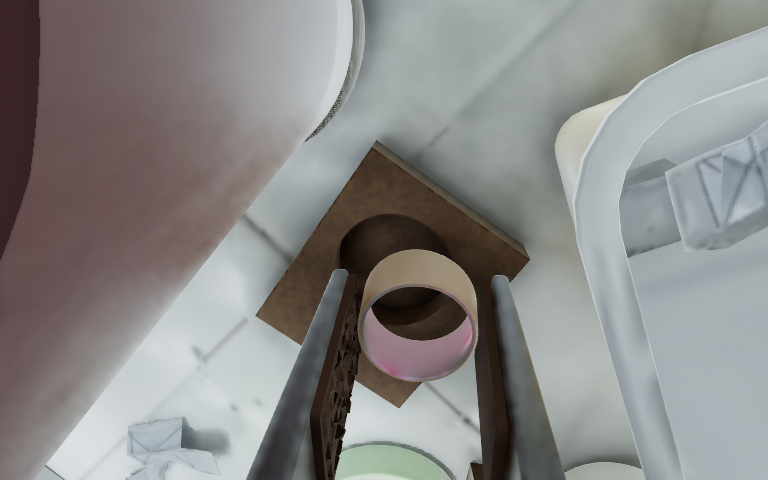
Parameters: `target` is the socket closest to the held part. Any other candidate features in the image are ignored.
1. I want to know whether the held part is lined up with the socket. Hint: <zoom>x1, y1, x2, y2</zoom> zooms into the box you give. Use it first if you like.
<zoom>260, 140, 570, 450</zoom>
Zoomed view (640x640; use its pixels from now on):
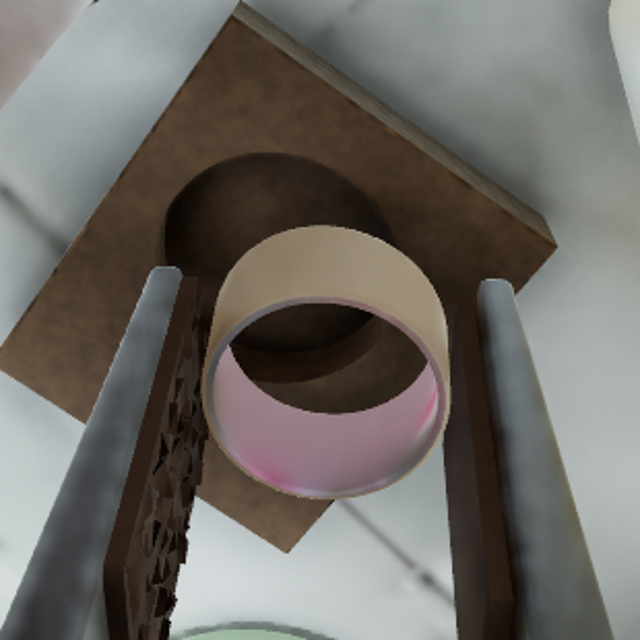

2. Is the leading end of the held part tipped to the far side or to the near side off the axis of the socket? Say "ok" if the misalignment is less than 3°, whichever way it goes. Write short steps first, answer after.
Leading end at (330, 327)
10 mm back along its center line: (328, 369)
If it were straight, that would be at (328, 361)
The difference has a component of 8.2 px to the far side
At about 6.99 px/mm, that's 8.2 / 6.99 = 1.2 mm
Its back end leans asin(1.2 / 10) = 7° that way, so its leading end points to the near side
Final answer: near side

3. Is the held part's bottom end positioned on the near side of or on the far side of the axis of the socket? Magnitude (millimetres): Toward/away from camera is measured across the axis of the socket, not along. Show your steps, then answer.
Leading end at (330, 327), socket at (276, 271)
Gap along the axis ≈ 14.1 mm
Pushed straight in, it lands at (332, 286)
Its miss has a component of 8.6 px to the far side
Scale that way ≈ 6.2 px/mm
Offset = 8.6 / 6.2 = 1.4 mm
Final answer: far side, 1.4 mm

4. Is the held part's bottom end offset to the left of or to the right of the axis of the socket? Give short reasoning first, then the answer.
Leading end at (330, 327), socket at (276, 271)
Gap along the axis ≈ 14.1 mm
Pushed straight in, it lands at (332, 286)
Its miss has a component of 57.3 px right
Scale that way ≈ 6.75 px/mm
Offset = 57.3 / 6.75 = 8.5 mm
Final answer: right
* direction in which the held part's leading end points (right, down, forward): [0.09, -0.44, 0.89]
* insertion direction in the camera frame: [0.09, -0.33, 0.94]
